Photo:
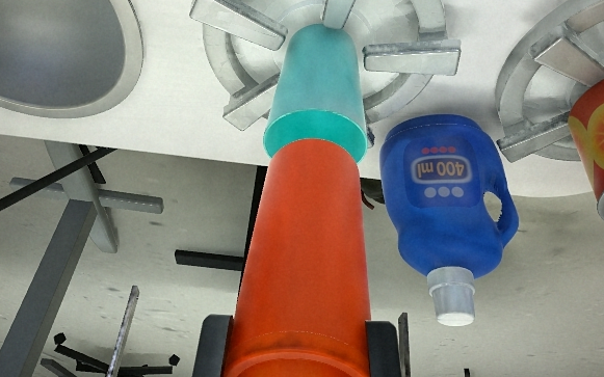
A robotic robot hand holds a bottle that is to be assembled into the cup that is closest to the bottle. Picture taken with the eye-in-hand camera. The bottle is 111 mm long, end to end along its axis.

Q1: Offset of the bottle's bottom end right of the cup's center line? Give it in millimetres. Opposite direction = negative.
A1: 0.1
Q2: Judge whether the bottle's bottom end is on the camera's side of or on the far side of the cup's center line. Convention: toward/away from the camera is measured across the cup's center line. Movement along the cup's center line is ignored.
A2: Camera's side
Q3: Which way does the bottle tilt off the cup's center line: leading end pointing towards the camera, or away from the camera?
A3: Away
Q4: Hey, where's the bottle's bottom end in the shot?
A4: [313, 177]
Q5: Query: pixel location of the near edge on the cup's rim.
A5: [317, 110]
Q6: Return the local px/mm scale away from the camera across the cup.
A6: 1.4
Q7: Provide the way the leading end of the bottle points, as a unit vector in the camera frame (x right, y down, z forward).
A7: [0.08, -0.56, 0.83]
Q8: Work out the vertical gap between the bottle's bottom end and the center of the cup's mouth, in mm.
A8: 33.3 mm
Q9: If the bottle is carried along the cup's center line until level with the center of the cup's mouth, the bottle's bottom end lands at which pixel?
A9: [317, 113]
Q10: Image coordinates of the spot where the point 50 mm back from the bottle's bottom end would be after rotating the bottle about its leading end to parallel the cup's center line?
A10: [304, 306]
